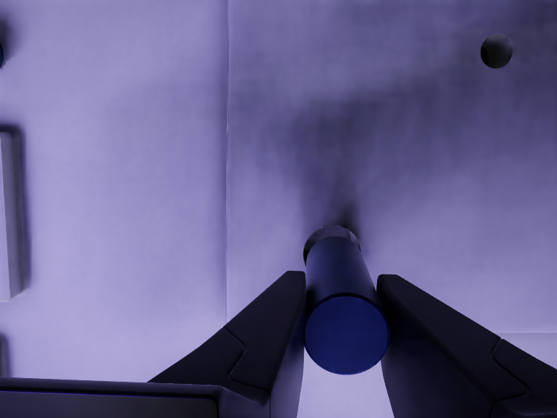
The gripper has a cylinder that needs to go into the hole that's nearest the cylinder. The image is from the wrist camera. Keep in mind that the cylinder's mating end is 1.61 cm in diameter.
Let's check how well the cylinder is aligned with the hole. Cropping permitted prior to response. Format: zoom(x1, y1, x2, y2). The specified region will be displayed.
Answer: zoom(260, 190, 430, 360)
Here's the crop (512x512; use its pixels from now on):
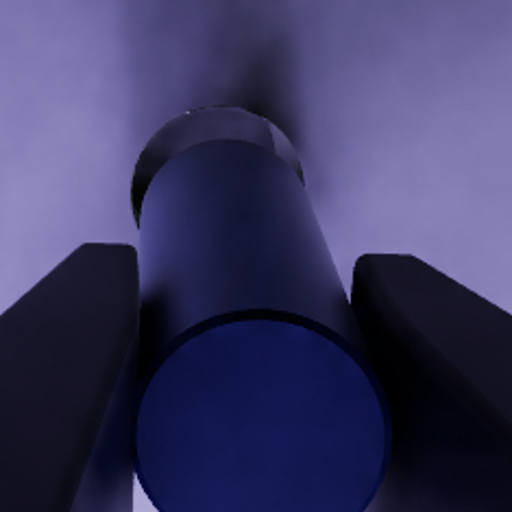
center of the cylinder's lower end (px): [225, 221]
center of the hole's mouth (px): [218, 192]
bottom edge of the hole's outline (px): [216, 276]
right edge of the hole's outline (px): [304, 191]
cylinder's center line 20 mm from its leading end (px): [236, 287]
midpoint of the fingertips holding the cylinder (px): [220, 317]
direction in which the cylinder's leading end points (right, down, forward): [0.07, -0.16, 0.99]

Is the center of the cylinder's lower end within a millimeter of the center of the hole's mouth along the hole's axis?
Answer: no
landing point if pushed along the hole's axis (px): [217, 208]

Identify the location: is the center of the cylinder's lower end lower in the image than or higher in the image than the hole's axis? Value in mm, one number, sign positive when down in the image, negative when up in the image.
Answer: 1.6

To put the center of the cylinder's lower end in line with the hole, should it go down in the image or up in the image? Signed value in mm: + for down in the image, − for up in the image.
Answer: -1.6

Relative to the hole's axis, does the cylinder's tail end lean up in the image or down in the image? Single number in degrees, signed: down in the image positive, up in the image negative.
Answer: 0

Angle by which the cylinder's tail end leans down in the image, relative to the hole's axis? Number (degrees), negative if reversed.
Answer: 0
